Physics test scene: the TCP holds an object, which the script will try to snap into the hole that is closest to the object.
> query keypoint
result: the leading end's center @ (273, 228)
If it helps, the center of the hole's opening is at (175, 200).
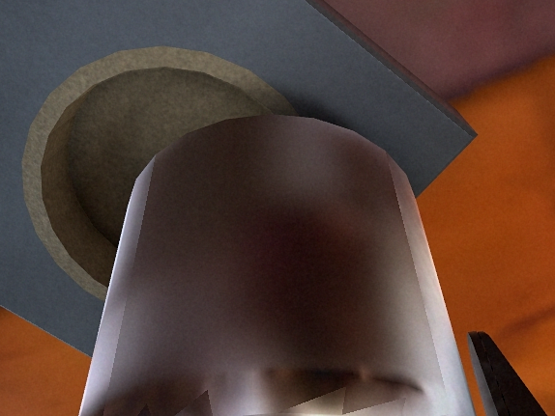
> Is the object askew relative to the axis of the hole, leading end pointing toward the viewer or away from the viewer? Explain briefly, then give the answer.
If it were straight, the object would be seen about 29° from end-on
It's seen about 48° from end-on
Its rear end leans 48 - 29 = 19° away from the viewer, so its leading end points toward the viewer
So: Toward
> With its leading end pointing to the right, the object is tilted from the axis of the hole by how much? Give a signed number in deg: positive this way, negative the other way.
-9
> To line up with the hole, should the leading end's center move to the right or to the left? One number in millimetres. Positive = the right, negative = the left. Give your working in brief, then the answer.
Leading end at (273, 228), hole at (175, 200)
Gap along the axis ≈ 9.3 mm
Pushed straight in, it lands at (275, 206)
Its miss has a component of 97.5 px to the right
Scale that way ≈ 4.98 px/mm
Offset = 97.5 / 4.98 = 19.6 mm
So: -19.6
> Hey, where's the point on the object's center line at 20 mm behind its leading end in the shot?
(274, 321)
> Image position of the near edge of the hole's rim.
(209, 72)
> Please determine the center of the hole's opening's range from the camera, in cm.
11.6 cm
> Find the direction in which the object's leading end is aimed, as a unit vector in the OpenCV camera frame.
[-0.03, -0.69, 0.72]
